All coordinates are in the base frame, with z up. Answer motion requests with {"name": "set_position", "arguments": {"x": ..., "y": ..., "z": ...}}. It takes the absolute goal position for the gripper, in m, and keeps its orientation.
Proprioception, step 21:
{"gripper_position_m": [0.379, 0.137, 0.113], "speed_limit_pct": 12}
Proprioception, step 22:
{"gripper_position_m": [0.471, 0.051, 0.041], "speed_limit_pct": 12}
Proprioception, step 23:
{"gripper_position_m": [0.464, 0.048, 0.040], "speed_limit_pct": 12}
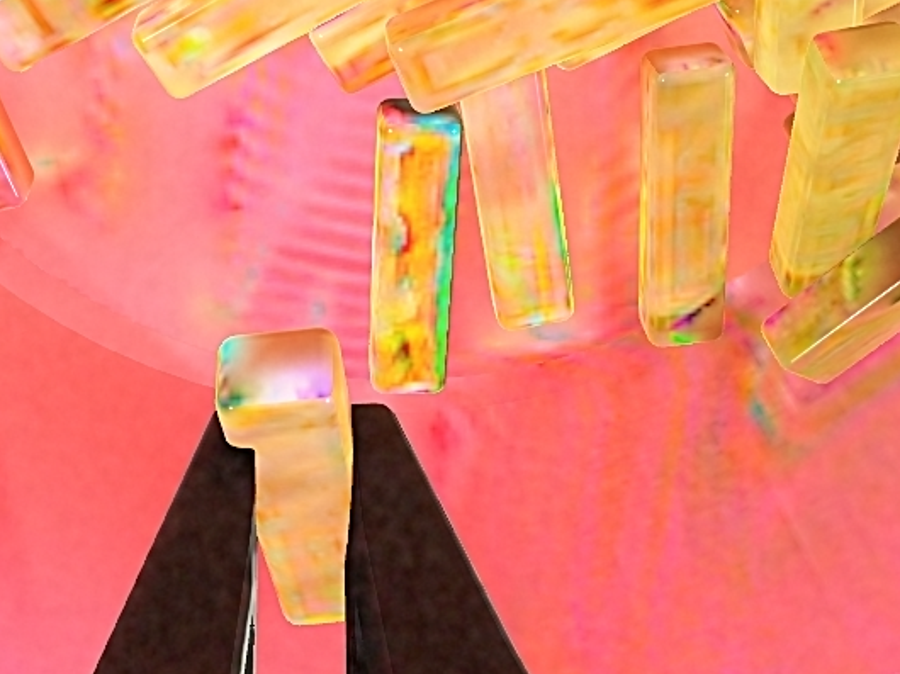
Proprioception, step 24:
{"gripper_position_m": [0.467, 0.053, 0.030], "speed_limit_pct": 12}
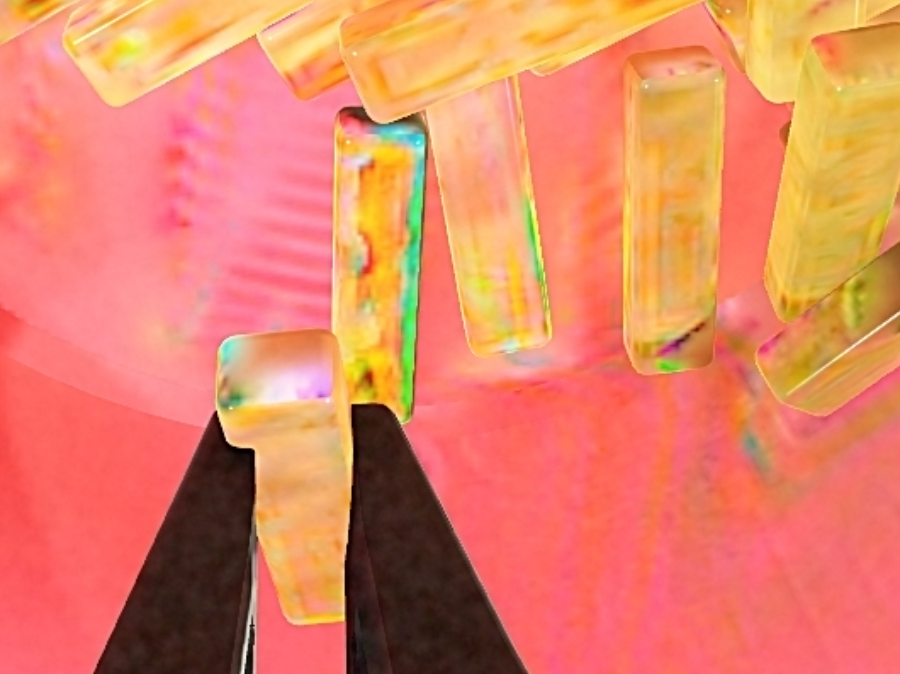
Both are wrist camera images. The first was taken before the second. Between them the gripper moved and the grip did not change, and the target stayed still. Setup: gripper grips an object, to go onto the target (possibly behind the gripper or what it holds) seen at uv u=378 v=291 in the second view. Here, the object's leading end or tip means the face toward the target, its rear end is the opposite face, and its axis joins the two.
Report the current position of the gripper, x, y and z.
[0.467, 0.053, 0.030]

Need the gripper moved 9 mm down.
{"name": "set_position", "arguments": {"x": 0.467, "y": 0.053, "z": 0.021}}

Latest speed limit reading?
12%

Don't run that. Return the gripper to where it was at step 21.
{"name": "set_position", "arguments": {"x": 0.379, "y": 0.137, "z": 0.113}}
